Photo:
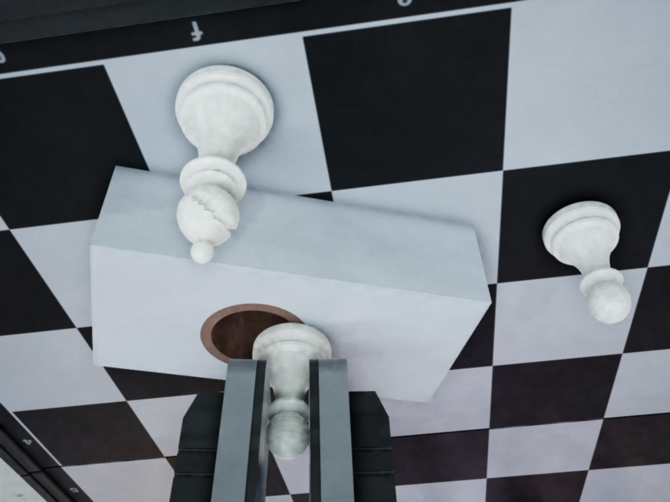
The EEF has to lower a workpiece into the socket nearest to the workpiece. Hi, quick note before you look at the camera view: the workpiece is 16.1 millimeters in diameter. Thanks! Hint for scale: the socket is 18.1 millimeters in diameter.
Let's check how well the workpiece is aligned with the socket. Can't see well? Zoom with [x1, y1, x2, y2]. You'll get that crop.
[130, 230, 400, 500]
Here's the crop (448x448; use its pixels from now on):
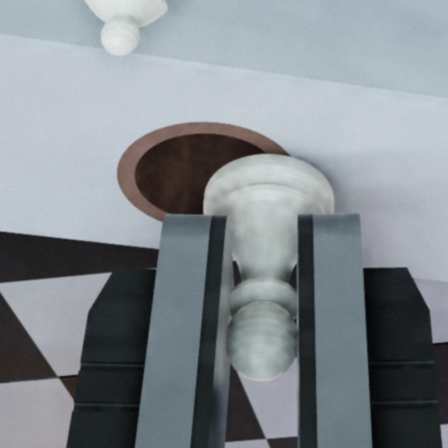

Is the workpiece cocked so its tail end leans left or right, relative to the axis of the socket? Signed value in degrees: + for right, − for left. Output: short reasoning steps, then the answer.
Leading end at [269, 195]
20 mm back along its center line: [262, 329]
If it were straight, that would be at [265, 340]
The difference has a component of 3.7 px left
At about 8.93 px/mm, that's 3.7 / 8.93 = 0.4 mm
Its tail end leans asin(0.4 / 20) = 1° that way, so its leading end points right
Final answer: -1

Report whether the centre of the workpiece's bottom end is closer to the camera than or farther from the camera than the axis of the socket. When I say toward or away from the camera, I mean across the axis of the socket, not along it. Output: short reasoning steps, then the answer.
Leading end at [269, 195], socket at [208, 179]
Gap along the axis ≈ 0.8 mm
Pushed straight in, it lands at [269, 190]
Its miss has a component of 8.4 px farther from the camera
Scale that way ≈ 4.79 px/mm
Offset = 8.4 / 4.79 = 1.8 mm
Final answer: farther

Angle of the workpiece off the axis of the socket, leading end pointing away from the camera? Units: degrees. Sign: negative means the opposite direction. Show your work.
Leading end at [269, 195]
20 mm back along its center line: [262, 329]
If it were straight, that would be at [265, 340]
The difference has a component of 10.3 px closer to the camera
At about 4.49 px/mm, that's 10.3 / 4.49 = 2.3 mm
Its tail end leans asin(2.3 / 20) = 7° that way, so its leading end points farther from the camera
Final answer: 7

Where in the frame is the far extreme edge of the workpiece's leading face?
[266, 237]

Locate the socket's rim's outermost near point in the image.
[209, 133]

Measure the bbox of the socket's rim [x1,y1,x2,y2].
[134, 133, 280, 221]

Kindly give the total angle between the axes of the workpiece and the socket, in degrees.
7°
